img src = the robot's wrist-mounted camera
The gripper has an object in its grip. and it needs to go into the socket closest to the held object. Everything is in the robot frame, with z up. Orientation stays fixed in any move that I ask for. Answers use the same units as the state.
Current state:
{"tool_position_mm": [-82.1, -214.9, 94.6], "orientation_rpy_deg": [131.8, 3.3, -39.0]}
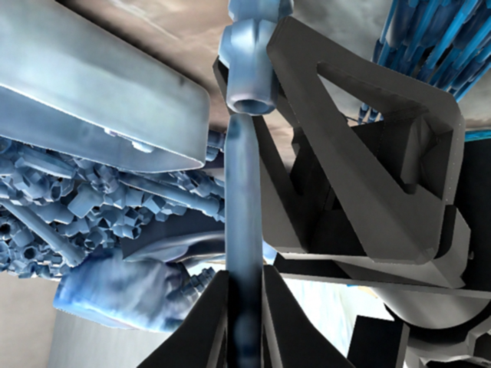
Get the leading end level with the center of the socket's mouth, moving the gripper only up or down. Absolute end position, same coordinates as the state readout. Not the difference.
[-82.1, -214.9, 92.4]
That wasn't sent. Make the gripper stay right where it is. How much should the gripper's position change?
[0.0, 0.0, 0.0]
